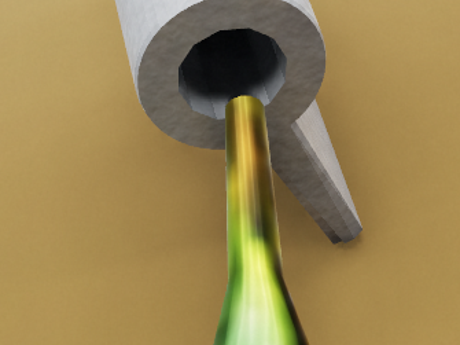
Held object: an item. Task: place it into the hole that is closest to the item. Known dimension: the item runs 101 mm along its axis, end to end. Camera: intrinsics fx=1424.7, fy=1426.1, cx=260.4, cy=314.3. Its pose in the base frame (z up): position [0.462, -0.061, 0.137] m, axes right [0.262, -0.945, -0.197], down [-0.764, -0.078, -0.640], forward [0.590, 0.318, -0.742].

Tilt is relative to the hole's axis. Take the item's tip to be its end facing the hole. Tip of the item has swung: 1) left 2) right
2

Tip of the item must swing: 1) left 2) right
1

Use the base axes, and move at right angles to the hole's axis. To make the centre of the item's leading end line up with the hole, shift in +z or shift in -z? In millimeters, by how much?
+z, 1.6 mm

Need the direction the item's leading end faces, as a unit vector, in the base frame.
[0.95, 0.30, 0.13]

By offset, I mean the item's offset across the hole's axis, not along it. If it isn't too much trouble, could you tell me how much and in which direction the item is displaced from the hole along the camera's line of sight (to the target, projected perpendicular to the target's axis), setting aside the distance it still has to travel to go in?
1.6 mm away from the camera

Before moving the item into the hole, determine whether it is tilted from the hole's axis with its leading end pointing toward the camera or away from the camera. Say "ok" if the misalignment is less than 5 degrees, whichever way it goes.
toward

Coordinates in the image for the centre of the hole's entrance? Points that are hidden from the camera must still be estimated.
(232, 74)

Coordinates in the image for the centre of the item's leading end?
(244, 109)

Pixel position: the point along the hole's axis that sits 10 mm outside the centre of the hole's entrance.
(257, 154)

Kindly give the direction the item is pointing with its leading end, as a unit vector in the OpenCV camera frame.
[-0.06, -0.83, 0.56]

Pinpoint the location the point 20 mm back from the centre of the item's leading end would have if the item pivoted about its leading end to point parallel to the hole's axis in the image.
(298, 284)

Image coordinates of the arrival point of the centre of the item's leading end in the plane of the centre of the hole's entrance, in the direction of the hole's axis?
(238, 89)

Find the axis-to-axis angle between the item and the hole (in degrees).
12 degrees
